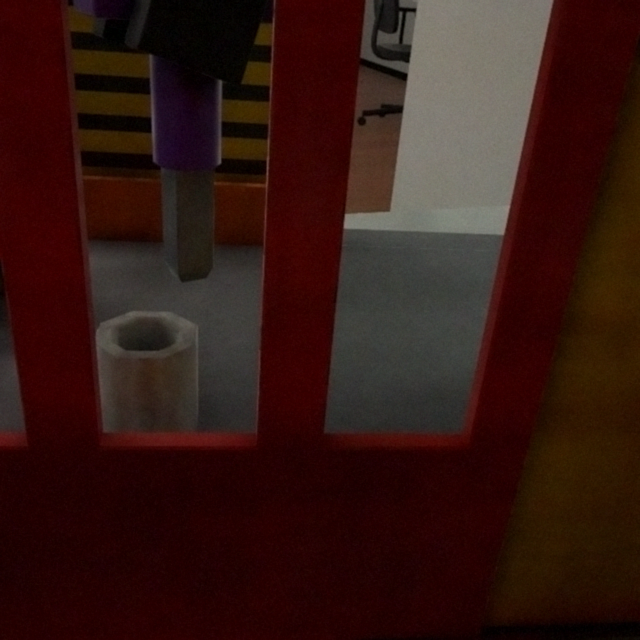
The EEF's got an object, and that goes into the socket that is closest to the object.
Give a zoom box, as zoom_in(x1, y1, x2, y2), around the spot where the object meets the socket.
zoom_in(50, 70, 340, 360)
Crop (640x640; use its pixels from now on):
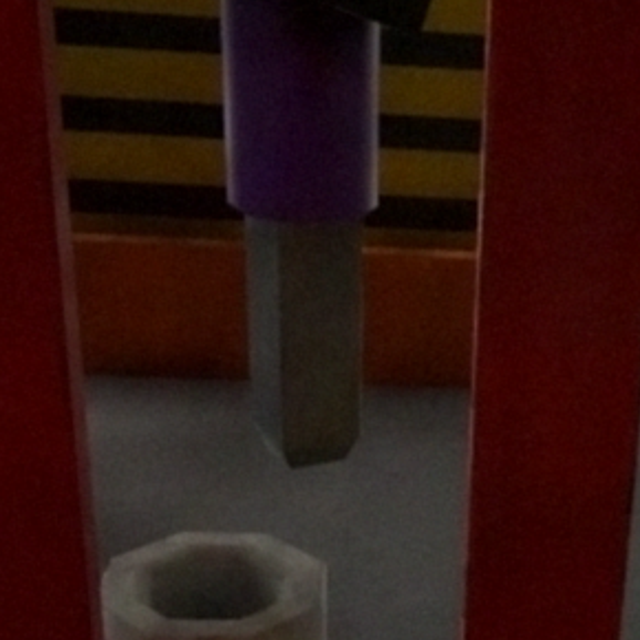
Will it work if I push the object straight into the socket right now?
Not yet. Move the object 9 mm to the left and 4 mm further from the camera. Then push it straight in.
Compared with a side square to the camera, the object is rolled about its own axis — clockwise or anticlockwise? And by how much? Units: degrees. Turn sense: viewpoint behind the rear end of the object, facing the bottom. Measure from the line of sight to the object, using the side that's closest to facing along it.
Anticlockwise, 23°
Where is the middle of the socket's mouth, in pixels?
[213, 580]
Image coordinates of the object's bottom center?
[306, 455]
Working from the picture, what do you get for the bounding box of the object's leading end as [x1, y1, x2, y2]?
[259, 437, 354, 474]
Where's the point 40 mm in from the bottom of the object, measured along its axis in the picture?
[300, 17]
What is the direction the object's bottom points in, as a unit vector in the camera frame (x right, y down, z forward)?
[-0.07, 0.89, 0.45]
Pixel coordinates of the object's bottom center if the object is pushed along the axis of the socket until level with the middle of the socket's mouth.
[308, 597]
